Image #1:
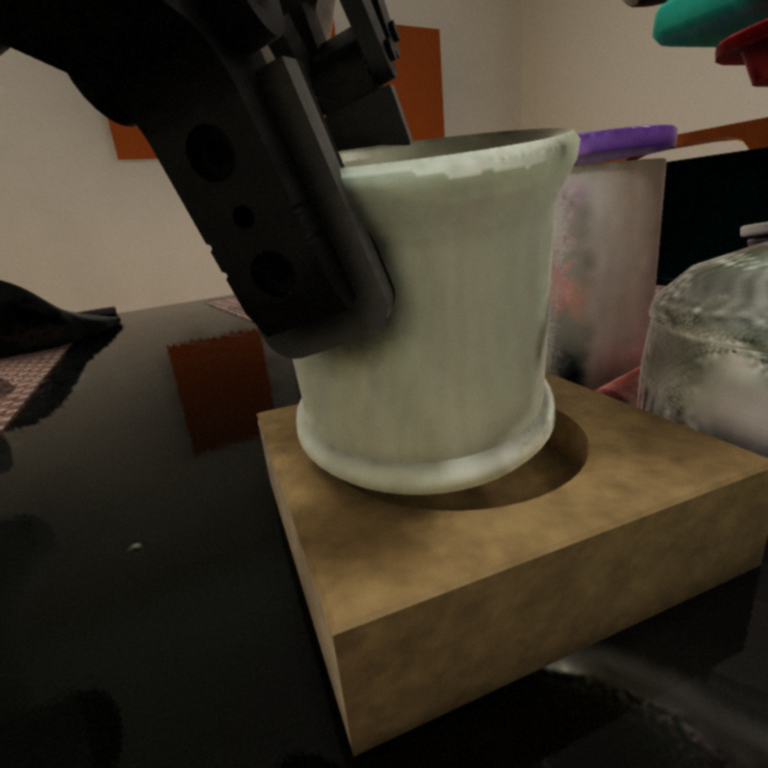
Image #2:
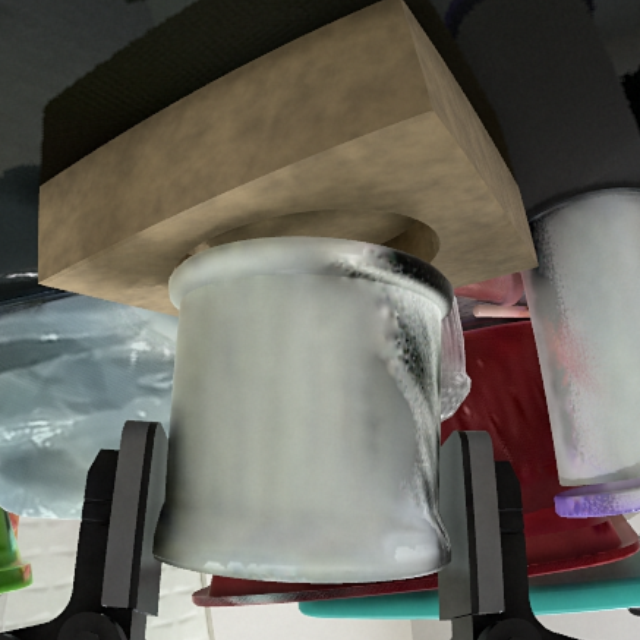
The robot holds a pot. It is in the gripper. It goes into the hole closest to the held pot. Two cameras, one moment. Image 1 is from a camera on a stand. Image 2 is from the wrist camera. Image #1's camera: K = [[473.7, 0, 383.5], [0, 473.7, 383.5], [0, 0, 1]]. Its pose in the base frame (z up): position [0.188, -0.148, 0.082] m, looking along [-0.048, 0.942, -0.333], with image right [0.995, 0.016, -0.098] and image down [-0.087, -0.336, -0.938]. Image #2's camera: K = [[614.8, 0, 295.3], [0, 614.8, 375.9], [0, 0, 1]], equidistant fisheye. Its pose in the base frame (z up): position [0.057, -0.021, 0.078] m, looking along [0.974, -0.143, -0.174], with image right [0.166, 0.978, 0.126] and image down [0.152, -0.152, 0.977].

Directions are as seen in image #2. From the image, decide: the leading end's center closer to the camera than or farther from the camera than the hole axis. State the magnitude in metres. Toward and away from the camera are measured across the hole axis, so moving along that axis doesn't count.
Closer, 0.0074 m

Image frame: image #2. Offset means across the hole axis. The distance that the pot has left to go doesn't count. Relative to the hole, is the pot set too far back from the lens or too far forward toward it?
Too far forward toward the lens, 7.4 mm.

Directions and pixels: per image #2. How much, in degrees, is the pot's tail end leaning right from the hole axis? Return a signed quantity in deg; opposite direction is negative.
-10

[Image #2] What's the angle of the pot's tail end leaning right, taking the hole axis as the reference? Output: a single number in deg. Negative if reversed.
-10
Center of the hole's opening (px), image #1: (452, 436)
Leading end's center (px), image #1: (422, 410)
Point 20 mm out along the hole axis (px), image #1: (448, 363)
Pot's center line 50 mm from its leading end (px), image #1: (405, 208)
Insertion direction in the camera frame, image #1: [0.10, 0.94, 0.33]
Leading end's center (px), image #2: (311, 287)
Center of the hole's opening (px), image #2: (307, 268)
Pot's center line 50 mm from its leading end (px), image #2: (301, 508)
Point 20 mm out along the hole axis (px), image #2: (318, 347)
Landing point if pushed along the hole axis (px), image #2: (307, 257)
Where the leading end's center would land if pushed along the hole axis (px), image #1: (424, 436)
